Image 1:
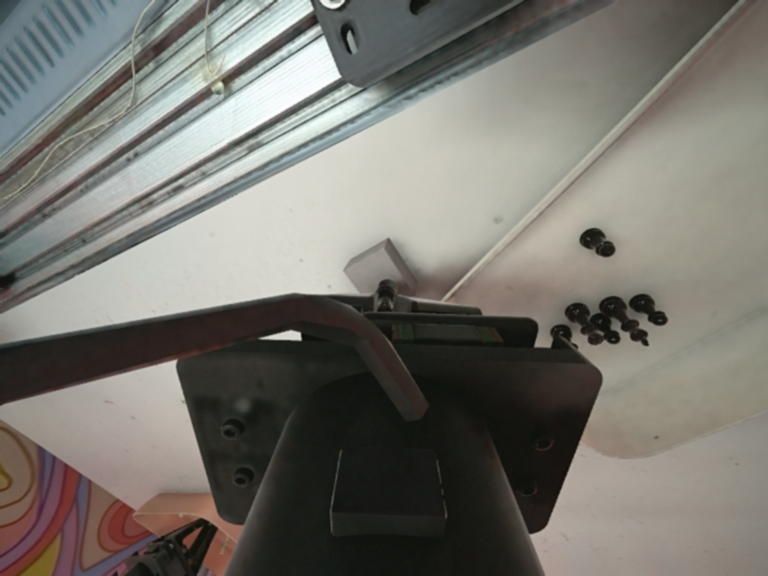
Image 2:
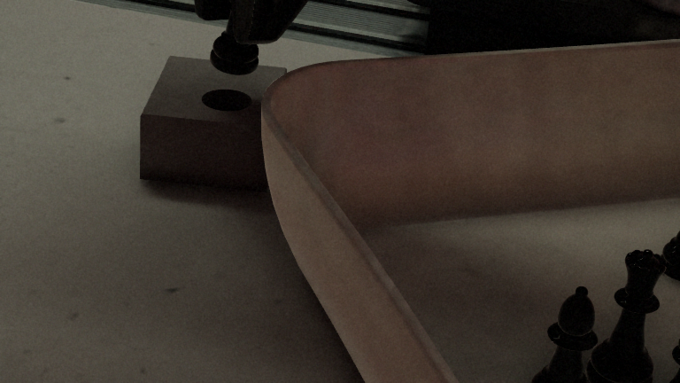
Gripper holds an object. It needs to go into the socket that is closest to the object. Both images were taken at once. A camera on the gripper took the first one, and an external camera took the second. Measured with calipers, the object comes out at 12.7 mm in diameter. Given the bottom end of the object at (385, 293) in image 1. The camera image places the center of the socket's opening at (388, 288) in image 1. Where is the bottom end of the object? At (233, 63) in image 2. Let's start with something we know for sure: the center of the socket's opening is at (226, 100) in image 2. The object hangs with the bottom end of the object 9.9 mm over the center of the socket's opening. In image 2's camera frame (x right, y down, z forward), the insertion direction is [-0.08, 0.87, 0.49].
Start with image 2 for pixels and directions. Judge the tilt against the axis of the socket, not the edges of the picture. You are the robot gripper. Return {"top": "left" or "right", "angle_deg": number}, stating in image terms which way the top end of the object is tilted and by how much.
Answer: {"top": "right", "angle_deg": 5.7}
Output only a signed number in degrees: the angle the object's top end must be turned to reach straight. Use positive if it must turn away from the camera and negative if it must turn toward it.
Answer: 5.4
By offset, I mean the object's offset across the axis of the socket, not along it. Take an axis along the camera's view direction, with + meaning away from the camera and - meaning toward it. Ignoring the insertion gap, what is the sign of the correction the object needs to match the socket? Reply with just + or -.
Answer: -
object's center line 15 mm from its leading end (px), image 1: (384, 306)
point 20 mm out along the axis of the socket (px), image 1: (382, 304)
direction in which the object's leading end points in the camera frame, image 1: [0.04, -0.51, 0.86]
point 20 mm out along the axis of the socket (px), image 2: (229, 29)
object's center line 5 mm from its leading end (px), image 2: (236, 47)
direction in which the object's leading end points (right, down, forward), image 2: [-0.19, 0.81, 0.56]
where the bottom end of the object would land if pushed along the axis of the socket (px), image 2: (232, 97)
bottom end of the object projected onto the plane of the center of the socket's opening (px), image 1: (388, 285)
